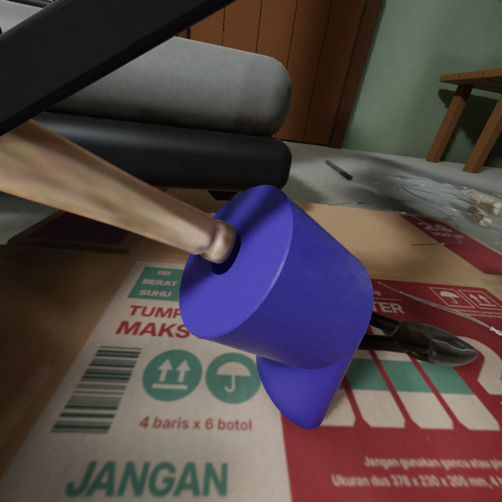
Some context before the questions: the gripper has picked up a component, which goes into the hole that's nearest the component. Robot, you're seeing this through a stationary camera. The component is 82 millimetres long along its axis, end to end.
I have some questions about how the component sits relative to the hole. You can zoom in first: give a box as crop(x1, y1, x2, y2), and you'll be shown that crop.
crop(0, 70, 260, 330)
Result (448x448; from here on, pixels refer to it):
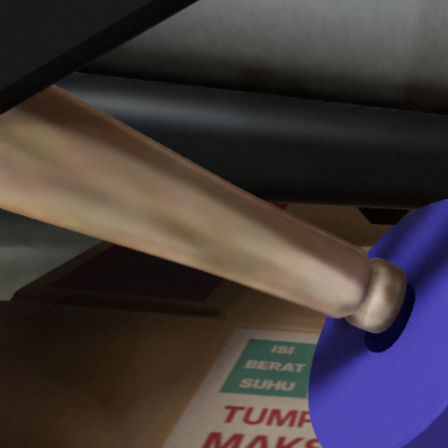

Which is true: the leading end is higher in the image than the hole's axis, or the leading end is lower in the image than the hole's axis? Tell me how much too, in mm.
higher, 2.8 mm

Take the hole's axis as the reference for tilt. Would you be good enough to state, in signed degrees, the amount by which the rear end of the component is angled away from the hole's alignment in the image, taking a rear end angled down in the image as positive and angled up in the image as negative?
+6°

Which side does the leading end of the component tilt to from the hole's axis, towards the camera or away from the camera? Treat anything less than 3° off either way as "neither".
away

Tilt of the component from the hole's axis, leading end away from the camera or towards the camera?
away
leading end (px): (385, 299)
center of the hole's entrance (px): (388, 317)
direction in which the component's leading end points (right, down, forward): [0.71, 0.31, 0.63]
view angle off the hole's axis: 60°
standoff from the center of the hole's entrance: 3.0 mm
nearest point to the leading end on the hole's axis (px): (377, 310)
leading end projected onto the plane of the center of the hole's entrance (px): (396, 306)
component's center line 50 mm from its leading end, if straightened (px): (122, 143)
